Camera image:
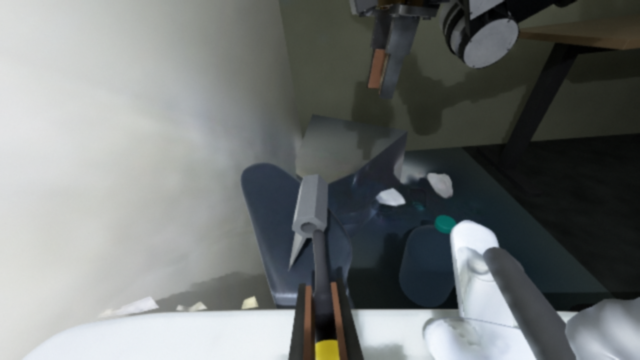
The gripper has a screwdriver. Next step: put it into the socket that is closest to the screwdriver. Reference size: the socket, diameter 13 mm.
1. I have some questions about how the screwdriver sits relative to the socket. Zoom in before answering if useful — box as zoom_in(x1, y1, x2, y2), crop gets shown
zoom_in(280, 200, 380, 300)
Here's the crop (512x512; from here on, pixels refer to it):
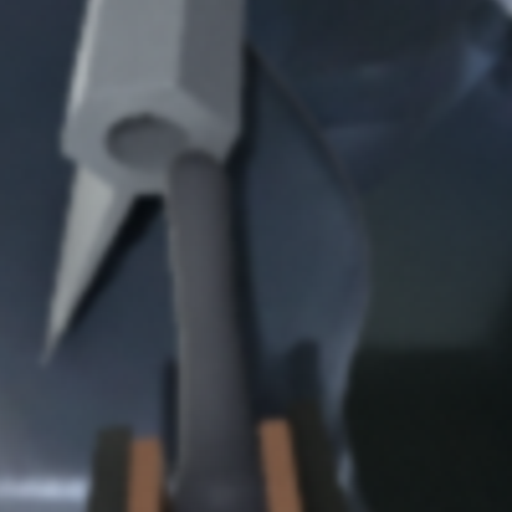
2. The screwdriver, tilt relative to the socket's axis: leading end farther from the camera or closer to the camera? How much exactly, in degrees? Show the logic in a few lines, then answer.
Leading end at [194, 158]
30 mm back along its center line: [210, 351]
If it were straight, that would be at [180, 350]
The difference has a component of 0.0 px closer to the camera
At about 4.21 px/mm, that's 0.0 / 4.21 = 0.0 mm
Its back end leans asin(0.0 / 30) = 0° that way
So: 0°
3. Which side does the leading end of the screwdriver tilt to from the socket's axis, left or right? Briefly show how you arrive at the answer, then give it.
Leading end at [194, 158]
30 mm back along its center line: [210, 351]
If it were straight, that would be at [180, 350]
The difference has a component of 29.7 px right
At about 7.94 px/mm, that's 29.7 / 7.94 = 3.7 mm
Its back end leans asin(3.7 / 30) = 7° that way, so its leading end points left
So: Left
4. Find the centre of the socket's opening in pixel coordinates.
[148, 144]
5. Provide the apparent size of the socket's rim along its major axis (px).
89 px
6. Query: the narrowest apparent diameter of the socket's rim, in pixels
57 px
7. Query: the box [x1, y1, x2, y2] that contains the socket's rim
[104, 114, 192, 172]
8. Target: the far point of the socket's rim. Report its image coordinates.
[146, 172]
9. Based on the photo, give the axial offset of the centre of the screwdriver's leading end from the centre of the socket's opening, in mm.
1.1 mm
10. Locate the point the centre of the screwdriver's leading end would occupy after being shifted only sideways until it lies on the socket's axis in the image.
[147, 149]
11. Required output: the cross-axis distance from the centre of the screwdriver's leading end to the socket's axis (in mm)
7.0 mm
